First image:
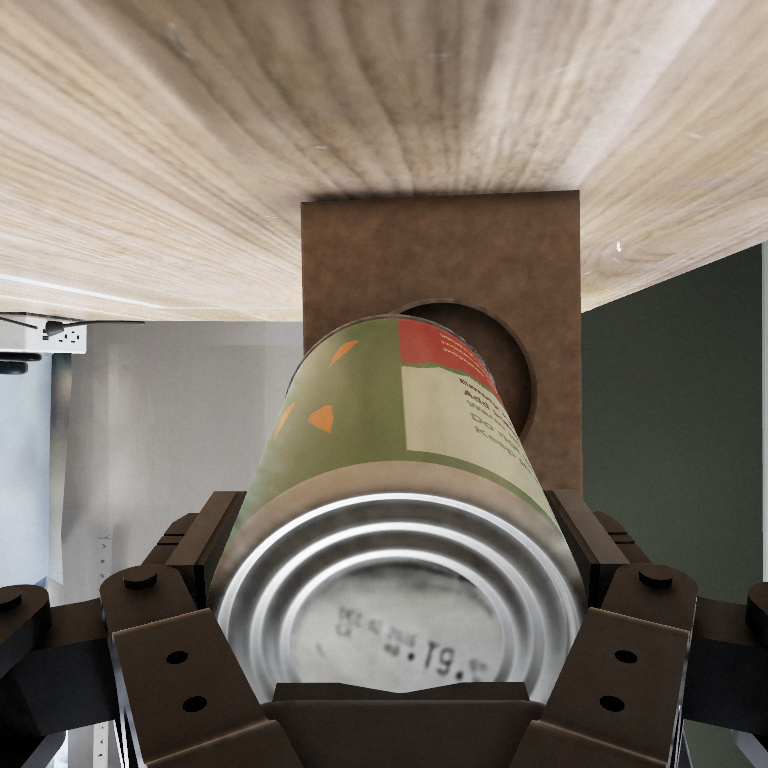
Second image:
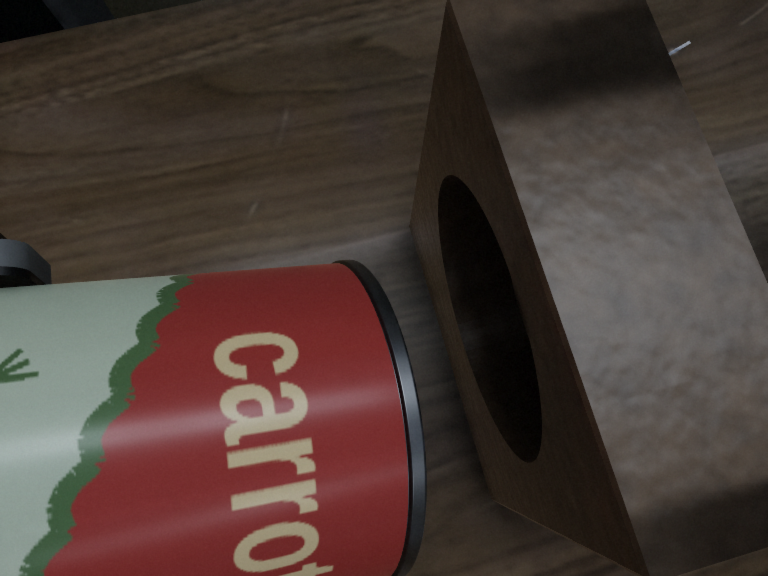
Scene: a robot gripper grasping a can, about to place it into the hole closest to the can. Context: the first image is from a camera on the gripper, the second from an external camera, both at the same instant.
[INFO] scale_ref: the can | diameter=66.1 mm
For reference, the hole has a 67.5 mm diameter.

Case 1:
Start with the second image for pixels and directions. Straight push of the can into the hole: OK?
Not yet. Tilt the can's rear end 6.9° toward the bottom of the picture and 17.4° further from the camera, pivoting on its leading end. Move the can 13.4 mm toward the top of the picture and 7.6 mm further from the camera. Then push it straight in.
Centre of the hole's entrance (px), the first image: [439, 393]
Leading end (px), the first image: [392, 419]
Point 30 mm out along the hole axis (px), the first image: [437, 397]
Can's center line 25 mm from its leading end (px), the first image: [392, 454]
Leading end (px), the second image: [362, 413]
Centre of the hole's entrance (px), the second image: [481, 317]
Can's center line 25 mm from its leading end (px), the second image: [244, 432]
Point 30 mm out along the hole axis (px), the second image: [357, 351]
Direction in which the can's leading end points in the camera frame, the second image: [0.93, -0.08, 0.35]
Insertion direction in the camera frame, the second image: [0.96, -0.26, 0.08]
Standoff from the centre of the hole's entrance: 32.4 mm
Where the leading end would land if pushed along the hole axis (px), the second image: [506, 373]
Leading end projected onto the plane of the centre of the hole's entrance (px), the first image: [400, 412]
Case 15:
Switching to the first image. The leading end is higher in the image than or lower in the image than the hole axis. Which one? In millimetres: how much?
6.6 mm lower
